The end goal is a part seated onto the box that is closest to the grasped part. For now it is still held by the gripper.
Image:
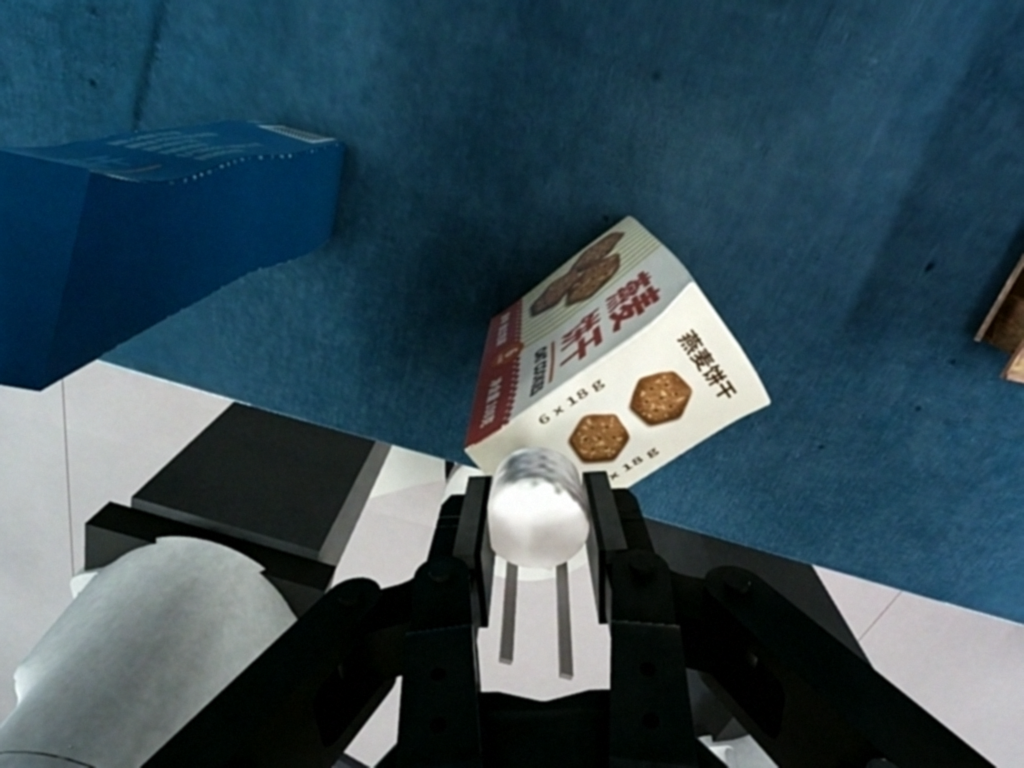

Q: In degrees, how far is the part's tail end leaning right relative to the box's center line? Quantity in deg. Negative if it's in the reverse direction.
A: -0.9
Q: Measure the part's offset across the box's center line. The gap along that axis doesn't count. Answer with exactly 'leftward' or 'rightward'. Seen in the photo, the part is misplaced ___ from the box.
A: leftward
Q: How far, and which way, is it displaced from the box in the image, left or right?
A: 15 mm left
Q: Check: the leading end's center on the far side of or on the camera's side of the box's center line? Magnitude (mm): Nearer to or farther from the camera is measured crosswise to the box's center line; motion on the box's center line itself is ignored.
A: Camera's side, 9 mm
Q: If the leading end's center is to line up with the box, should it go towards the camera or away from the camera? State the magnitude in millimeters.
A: Away, 9 mm
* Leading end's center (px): x=537, y=482
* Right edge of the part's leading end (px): x=580, y=480
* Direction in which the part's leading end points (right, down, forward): [0.06, -0.43, 0.90]
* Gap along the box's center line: 31 mm
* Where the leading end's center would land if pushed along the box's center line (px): x=538, y=430
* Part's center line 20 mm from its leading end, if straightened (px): x=536, y=526
